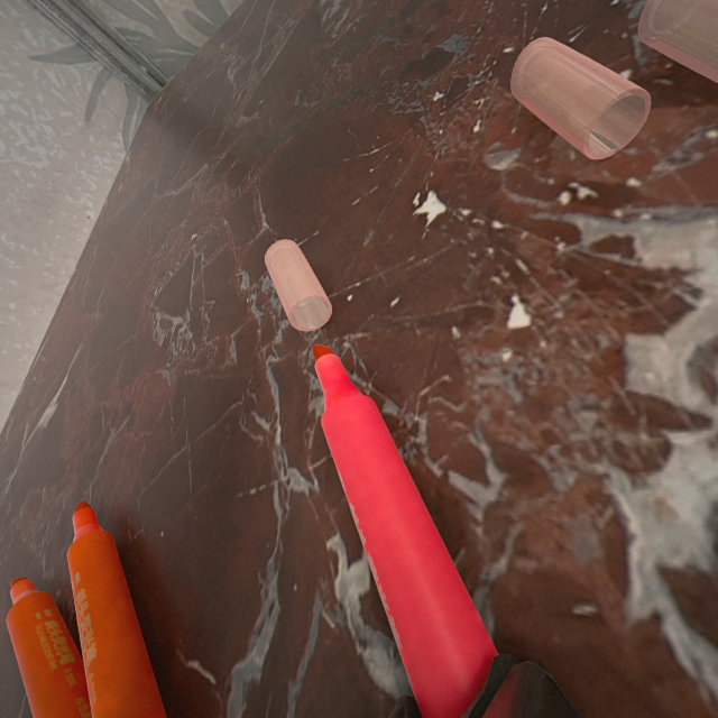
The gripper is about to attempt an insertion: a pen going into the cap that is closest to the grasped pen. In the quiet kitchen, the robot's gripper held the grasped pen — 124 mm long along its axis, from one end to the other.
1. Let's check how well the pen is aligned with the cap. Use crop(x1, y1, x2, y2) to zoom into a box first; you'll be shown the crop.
crop(240, 290, 390, 440)
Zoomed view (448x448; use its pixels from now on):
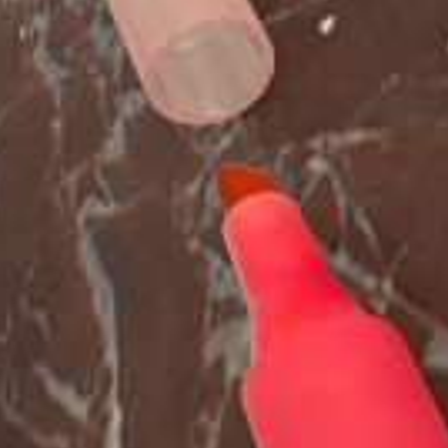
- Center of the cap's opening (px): (211, 73)
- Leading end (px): (240, 173)
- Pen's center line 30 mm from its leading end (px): (337, 406)
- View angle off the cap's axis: 42°
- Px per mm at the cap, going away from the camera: 7.1
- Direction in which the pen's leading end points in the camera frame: [-0.34, -0.67, 0.66]
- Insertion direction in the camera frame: [-0.37, -0.68, 0.63]
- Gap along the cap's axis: 12.3 mm
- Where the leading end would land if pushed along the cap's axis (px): (205, 98)

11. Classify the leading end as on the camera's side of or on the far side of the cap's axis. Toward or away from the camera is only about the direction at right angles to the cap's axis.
Far side

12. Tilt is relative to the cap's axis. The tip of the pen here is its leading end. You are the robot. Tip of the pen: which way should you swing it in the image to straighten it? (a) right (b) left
b

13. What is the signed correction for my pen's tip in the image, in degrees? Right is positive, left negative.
-2°
